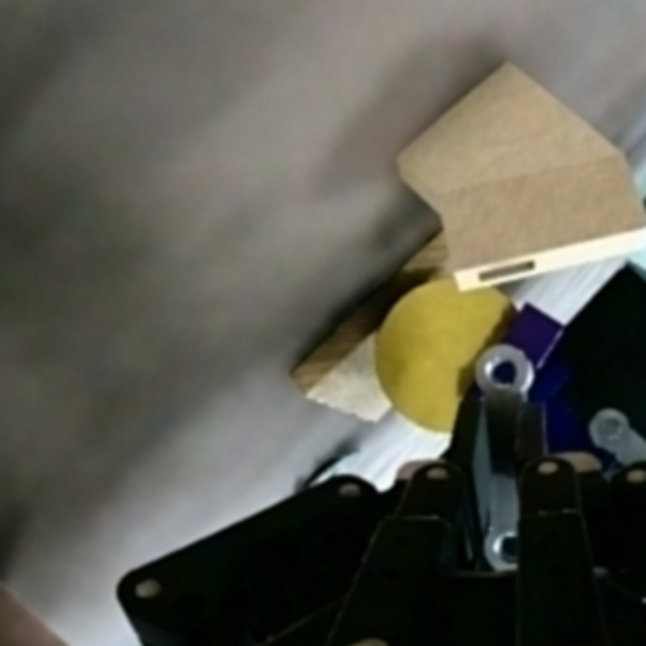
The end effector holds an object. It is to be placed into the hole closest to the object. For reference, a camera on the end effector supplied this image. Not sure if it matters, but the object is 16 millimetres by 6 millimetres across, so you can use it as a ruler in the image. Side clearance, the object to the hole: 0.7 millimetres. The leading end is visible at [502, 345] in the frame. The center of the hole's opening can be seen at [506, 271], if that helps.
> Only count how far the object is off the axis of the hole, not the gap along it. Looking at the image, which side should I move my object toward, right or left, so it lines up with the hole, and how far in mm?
Right, 6.5 mm
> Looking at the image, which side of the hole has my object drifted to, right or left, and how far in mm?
Left, 6.5 mm
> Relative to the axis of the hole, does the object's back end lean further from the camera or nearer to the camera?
further
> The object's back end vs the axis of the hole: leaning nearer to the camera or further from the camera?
further
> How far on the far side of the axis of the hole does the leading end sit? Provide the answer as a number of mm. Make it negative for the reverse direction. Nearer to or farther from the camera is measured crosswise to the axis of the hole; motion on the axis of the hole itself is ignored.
6.1
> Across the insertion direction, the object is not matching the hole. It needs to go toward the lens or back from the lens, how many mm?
Toward the lens, 6.1 mm.
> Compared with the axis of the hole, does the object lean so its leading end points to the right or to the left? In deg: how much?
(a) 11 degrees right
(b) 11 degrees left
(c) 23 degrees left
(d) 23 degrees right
a
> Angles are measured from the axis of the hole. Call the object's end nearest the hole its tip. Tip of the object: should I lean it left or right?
Left.
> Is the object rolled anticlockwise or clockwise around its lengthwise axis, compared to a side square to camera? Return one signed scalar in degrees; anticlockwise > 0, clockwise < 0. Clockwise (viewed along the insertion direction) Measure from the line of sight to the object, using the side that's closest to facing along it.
13
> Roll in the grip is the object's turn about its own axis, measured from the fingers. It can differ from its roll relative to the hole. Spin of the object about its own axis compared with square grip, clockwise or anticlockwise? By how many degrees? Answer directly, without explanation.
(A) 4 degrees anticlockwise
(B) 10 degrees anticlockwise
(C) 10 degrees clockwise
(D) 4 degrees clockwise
B
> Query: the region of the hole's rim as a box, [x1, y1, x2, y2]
[477, 259, 535, 282]
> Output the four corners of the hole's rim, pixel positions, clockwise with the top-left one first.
[477, 272], [535, 259], [535, 269], [479, 282]
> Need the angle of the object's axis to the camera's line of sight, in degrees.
82 degrees
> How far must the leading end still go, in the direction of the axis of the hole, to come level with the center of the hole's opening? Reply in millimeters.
20.3 mm
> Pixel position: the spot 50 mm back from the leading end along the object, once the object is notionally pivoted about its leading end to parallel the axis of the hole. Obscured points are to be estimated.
[545, 512]
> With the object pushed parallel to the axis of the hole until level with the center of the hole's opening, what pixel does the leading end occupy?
[488, 284]
